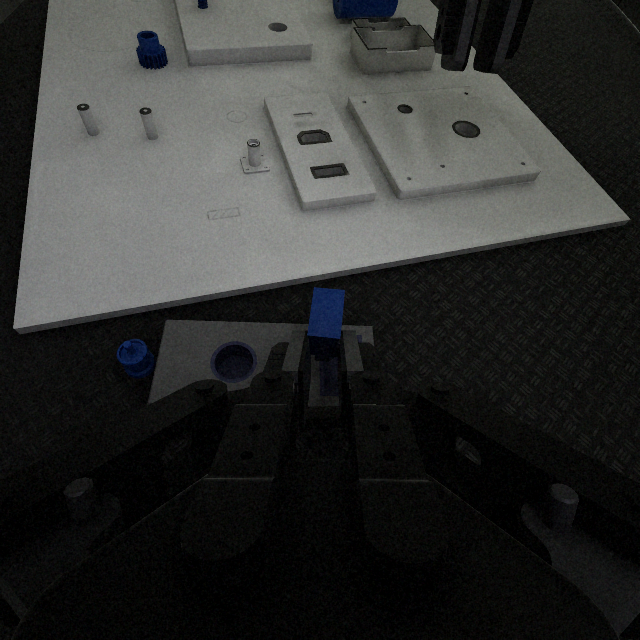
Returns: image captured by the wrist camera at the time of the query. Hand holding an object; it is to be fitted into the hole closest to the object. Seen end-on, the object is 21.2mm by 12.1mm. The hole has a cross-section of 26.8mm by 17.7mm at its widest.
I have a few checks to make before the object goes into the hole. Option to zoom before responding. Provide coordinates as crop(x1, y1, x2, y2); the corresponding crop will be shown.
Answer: crop(210, 280, 370, 440)
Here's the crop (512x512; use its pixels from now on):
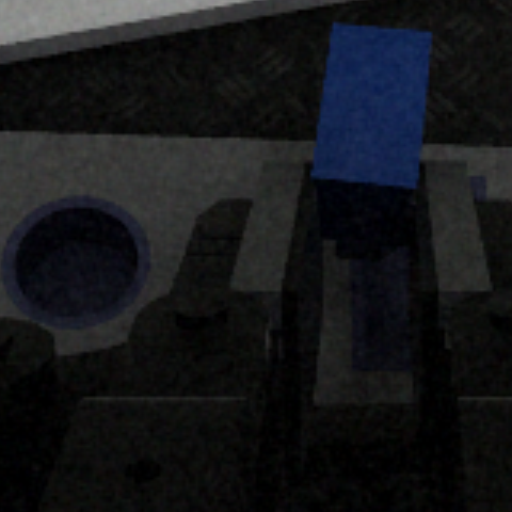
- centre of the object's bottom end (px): [371, 203]
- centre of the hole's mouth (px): [421, 269]
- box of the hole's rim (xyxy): [360, 188, 486, 355]
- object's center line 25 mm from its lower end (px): [372, 111]
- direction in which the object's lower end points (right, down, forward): [0.01, 0.48, 0.88]
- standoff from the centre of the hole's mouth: 20.0 mm
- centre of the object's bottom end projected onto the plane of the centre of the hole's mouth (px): [358, 267]
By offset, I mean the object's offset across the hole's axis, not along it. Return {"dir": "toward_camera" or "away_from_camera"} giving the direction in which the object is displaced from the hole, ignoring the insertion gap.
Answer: {"dir": "toward_camera"}
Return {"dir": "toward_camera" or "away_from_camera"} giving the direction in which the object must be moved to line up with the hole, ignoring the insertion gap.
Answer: {"dir": "away_from_camera"}
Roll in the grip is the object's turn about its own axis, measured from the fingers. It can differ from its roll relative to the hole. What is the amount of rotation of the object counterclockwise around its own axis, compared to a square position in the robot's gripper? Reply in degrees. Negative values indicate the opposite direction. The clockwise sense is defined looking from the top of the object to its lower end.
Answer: -6
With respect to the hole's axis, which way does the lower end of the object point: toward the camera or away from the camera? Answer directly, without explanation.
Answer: away
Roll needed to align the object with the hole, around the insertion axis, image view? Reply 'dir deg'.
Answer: ccw 7
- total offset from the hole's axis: 9.4 mm
